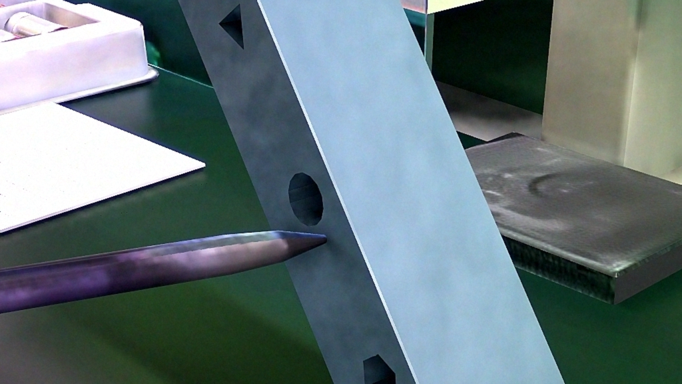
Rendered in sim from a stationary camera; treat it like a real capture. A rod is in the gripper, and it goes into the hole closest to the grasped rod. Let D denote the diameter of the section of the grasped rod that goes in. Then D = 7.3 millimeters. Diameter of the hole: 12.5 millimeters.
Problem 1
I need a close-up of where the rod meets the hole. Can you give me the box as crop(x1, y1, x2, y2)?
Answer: crop(160, 110, 400, 350)
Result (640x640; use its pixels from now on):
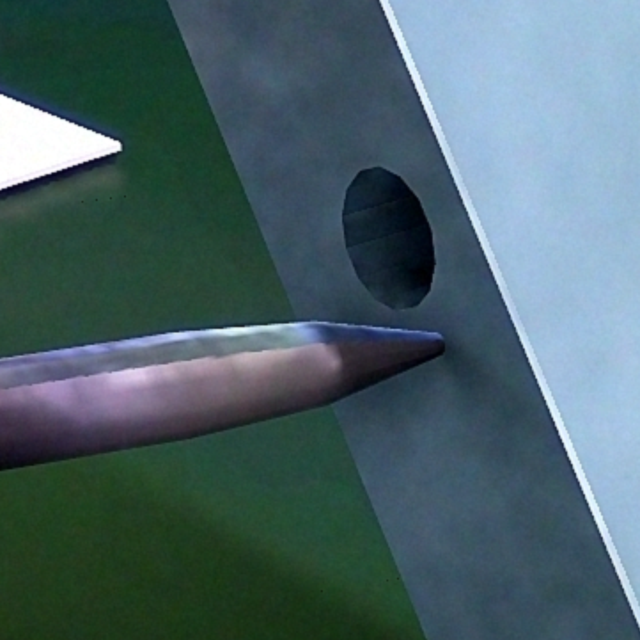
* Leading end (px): [438, 344]
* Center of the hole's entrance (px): [388, 239]
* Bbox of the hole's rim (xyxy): [343, 167, 434, 310]
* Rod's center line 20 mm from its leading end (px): [230, 378]
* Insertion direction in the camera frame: [0.77, -0.23, 0.60]
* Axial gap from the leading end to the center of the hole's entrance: 0.000 m
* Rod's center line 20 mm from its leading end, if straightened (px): [243, 407]
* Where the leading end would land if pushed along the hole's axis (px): [443, 343]
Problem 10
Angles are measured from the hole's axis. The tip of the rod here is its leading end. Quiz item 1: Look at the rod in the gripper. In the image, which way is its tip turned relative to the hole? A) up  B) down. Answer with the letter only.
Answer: B
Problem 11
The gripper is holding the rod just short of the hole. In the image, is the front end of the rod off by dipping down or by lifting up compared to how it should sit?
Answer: down
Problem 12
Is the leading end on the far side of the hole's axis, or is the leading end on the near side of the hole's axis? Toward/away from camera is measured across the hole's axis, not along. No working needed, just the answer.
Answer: Near side
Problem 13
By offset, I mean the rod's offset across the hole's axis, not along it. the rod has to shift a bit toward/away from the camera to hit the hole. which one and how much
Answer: away, 3 mm
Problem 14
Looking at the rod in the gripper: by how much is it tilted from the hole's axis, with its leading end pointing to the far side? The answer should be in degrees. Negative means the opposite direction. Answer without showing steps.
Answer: -2.4
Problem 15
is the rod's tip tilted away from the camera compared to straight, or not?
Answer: no
